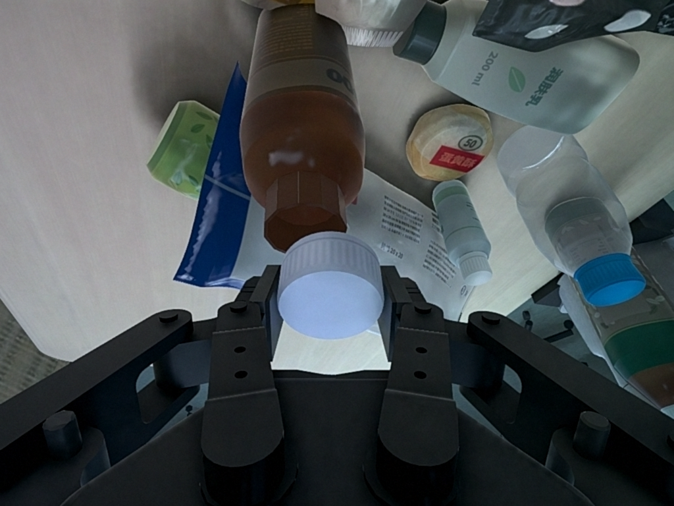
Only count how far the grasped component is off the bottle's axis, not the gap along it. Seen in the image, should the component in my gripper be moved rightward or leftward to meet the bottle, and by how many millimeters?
Leftward, 9 mm
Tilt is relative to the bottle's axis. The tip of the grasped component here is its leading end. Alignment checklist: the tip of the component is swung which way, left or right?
right
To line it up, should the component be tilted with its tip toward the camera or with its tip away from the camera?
Tilt it 11° with its tip toward the camera.
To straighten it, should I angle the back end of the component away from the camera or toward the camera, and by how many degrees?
Away from the camera, 11 degrees
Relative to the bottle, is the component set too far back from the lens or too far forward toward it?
Too far back from the lens, 9 mm.
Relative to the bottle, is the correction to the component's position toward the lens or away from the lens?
Toward the lens
